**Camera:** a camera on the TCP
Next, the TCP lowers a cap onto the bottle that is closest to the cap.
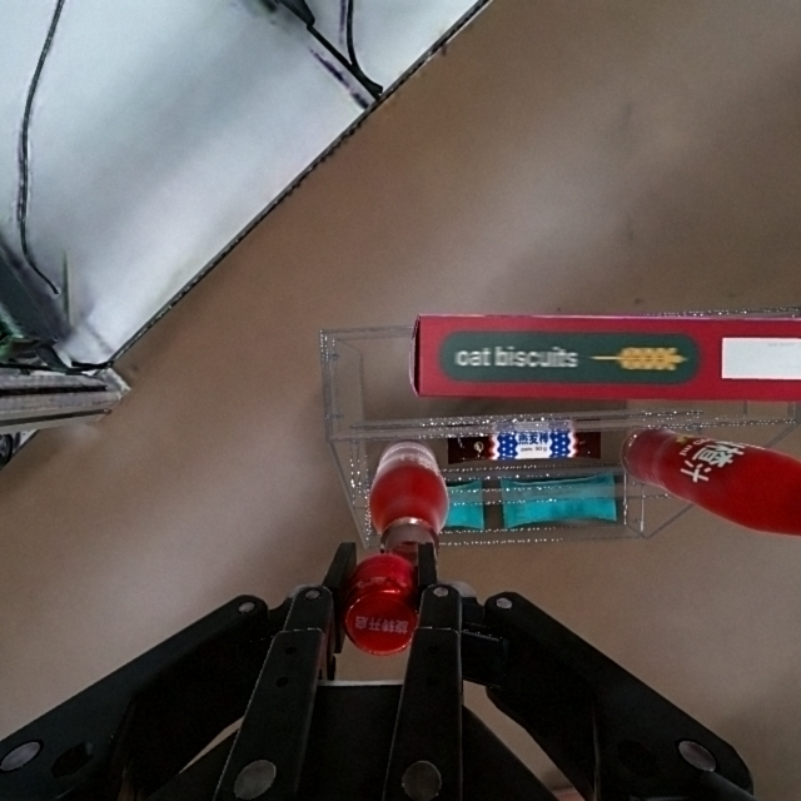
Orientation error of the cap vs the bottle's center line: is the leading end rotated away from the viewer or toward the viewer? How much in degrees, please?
Toward, 5.7°

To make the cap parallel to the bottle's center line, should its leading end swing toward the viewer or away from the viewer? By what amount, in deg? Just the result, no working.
Away, 5.7°
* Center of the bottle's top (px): x=410, y=566
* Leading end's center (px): x=384, y=585
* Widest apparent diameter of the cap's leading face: 72 px
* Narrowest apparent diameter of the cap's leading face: 64 px
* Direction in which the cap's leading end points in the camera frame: [0.01, -0.17, 0.99]
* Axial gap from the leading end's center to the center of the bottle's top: 15 mm
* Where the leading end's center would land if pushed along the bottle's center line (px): x=387, y=565
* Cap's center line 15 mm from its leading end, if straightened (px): x=382, y=611
